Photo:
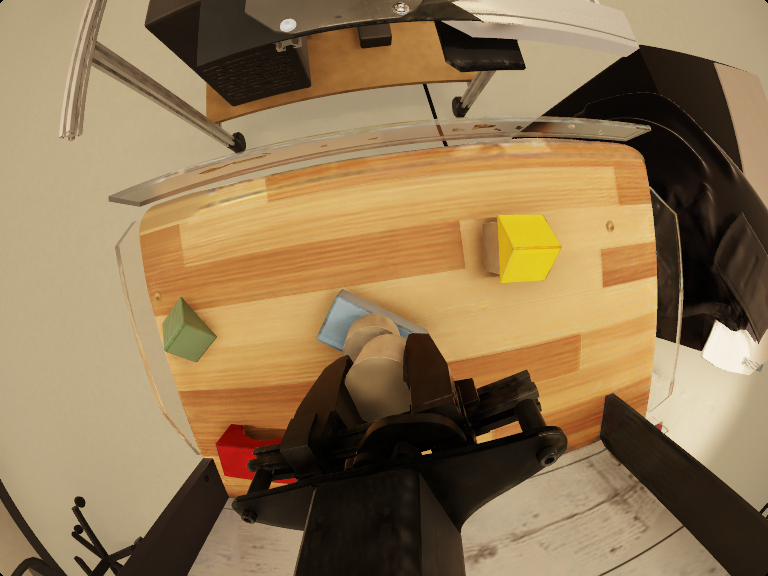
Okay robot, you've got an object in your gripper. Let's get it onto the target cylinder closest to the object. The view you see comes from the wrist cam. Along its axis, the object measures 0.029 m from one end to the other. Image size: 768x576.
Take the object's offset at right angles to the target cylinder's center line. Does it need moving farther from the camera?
No.
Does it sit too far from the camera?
Yes.
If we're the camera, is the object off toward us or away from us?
away from us
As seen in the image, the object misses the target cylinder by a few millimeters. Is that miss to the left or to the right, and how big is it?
To the right, 8 mm
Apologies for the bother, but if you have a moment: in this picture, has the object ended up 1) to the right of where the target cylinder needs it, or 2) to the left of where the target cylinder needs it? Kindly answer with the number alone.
1
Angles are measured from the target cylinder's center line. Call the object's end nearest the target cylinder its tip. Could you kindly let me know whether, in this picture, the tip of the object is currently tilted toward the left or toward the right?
The tip is tilted toward the right.
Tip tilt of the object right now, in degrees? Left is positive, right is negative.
-9°
